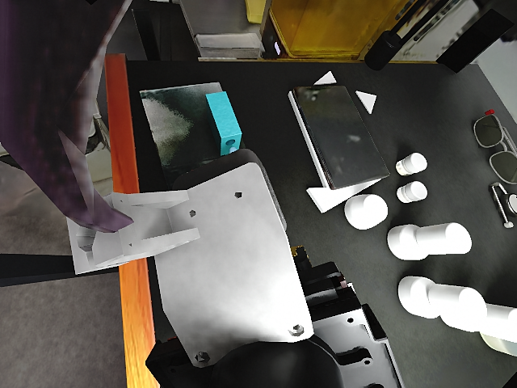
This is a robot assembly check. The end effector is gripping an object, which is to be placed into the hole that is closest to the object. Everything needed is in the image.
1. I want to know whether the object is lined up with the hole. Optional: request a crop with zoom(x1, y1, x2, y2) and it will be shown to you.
zoom(170, 80, 270, 180)
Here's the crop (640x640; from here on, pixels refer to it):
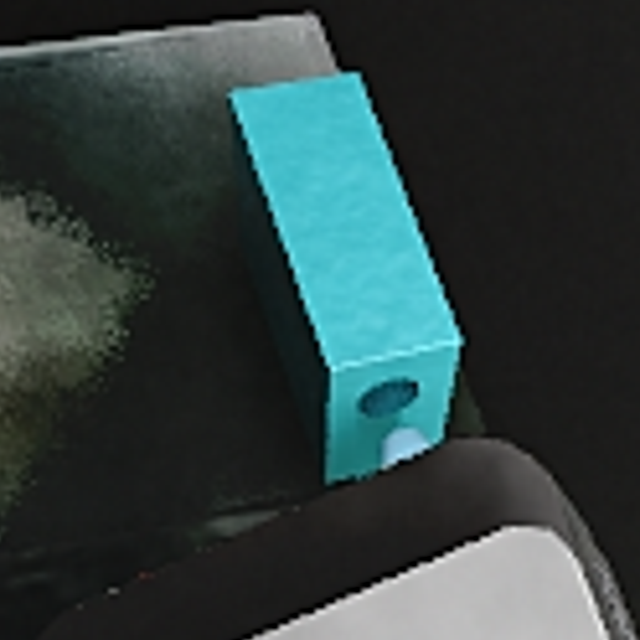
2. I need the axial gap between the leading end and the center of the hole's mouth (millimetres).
9.2
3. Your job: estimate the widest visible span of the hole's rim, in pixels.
66
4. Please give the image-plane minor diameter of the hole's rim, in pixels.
33
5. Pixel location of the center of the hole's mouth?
(388, 397)
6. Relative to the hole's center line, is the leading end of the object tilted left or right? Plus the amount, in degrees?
0 deg
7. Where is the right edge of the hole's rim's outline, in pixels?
(420, 386)
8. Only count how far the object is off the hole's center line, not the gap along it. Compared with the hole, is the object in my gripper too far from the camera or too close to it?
It's too close to the camera.
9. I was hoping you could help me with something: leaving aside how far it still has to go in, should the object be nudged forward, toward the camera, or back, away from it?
back
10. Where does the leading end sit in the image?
(400, 440)
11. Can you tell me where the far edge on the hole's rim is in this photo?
(394, 413)
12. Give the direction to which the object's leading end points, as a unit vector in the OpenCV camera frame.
[-0.35, -0.92, 0.19]
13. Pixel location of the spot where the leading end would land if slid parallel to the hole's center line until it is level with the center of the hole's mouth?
(382, 389)
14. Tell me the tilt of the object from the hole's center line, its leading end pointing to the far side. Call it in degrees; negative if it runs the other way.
-2
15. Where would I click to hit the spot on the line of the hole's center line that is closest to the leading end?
(407, 447)
